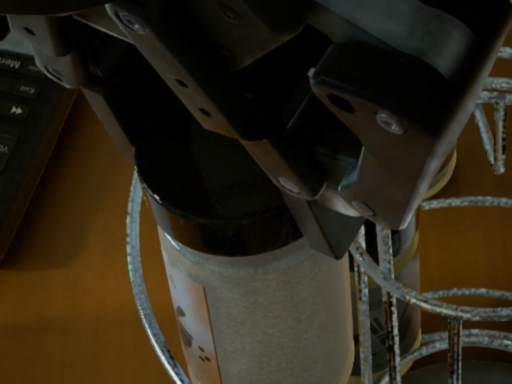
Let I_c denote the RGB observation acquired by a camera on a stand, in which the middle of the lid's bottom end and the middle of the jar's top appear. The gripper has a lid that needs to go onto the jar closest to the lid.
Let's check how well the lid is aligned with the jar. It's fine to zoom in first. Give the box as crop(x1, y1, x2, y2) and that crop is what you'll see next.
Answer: crop(110, 84, 410, 384)
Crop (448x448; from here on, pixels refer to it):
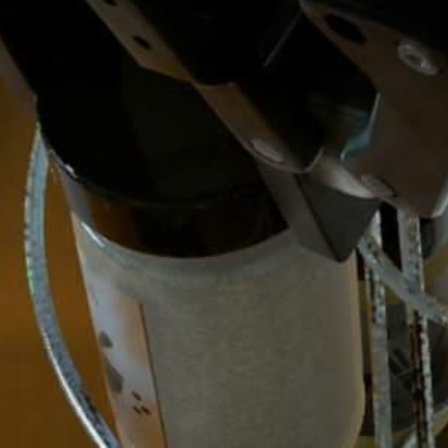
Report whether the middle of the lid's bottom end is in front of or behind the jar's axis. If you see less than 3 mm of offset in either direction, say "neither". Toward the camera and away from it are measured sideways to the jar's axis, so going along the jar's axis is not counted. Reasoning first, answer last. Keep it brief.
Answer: Leading end at [201, 132], jar at [206, 162]
Gap along the axis ≈ 8.3 mm
Pushed straight on, it lands at [206, 164]
Its miss has a component of 2.8 px toward the viewer
Scale that way ≈ 5.45 px/mm
Offset = 2.8 / 5.45 = 0.5 mm
Answer: neither
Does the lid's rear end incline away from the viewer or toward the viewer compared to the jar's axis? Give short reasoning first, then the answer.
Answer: Leading end at [201, 132]
10 mm back along its center line: [191, 90]
If it were straight, that would be at [195, 91]
The difference has a component of 1.6 px away from the viewer
At about 5.54 px/mm, that's 1.6 / 5.54 = 0.3 mm
Its rear end leans asin(0.3 / 10) = 2° that way, so its leading end points toward the viewer
Answer: Away
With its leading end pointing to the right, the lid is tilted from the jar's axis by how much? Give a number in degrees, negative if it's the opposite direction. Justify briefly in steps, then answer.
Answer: Leading end at [201, 132]
10 mm back along its center line: [191, 90]
If it were straight, that would be at [195, 91]
The difference has a component of 3.8 px to the left
At about 6.98 px/mm, that's 3.8 / 6.98 = 0.5 mm
Its rear end leans asin(0.5 / 10) = 3° that way, so its leading end points to the right
Answer: 3
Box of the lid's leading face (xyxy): [50, 12, 354, 259]
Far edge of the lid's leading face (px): [184, 16]
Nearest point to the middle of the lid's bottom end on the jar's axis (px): [201, 129]
